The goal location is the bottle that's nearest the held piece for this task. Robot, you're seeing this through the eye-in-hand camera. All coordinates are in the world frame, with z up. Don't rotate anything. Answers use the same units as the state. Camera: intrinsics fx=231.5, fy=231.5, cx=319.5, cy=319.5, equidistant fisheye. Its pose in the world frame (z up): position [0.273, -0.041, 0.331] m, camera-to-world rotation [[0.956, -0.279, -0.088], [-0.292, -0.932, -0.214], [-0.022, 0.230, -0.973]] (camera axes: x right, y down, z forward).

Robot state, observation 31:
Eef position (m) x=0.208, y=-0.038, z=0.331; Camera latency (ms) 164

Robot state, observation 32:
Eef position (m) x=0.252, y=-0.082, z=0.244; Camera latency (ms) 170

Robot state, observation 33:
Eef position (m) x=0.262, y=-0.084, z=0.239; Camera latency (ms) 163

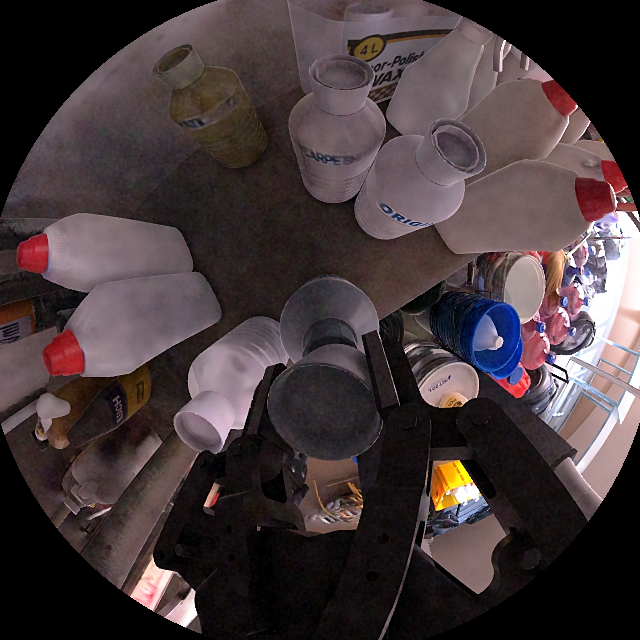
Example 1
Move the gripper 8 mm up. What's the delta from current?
x=0.000, y=0.000, z=0.008
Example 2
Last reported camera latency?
163 ms
